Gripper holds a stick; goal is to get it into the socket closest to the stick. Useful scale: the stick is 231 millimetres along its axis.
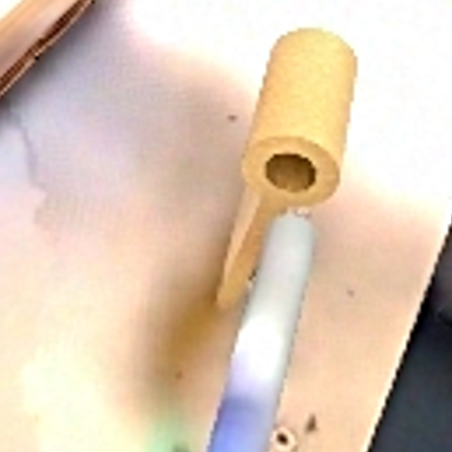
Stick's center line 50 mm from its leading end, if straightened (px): x=260, y=390
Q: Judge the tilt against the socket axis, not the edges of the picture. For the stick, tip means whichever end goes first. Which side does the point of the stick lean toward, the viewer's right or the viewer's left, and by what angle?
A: The viewer's right, 2°
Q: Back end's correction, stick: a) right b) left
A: a
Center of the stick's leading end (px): x=292, y=232
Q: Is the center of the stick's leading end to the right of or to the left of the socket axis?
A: Right
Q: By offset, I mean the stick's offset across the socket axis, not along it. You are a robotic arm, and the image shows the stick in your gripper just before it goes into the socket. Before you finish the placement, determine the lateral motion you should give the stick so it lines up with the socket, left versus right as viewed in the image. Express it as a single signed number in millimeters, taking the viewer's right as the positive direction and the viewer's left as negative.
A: -3.5 mm
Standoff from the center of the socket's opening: 11.9 mm
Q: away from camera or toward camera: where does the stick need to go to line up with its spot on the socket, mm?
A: toward camera, 9.1 mm
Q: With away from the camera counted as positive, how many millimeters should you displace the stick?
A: -9.1 mm
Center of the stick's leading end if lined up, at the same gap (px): x=283, y=204
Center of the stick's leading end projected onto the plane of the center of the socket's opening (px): x=299, y=200
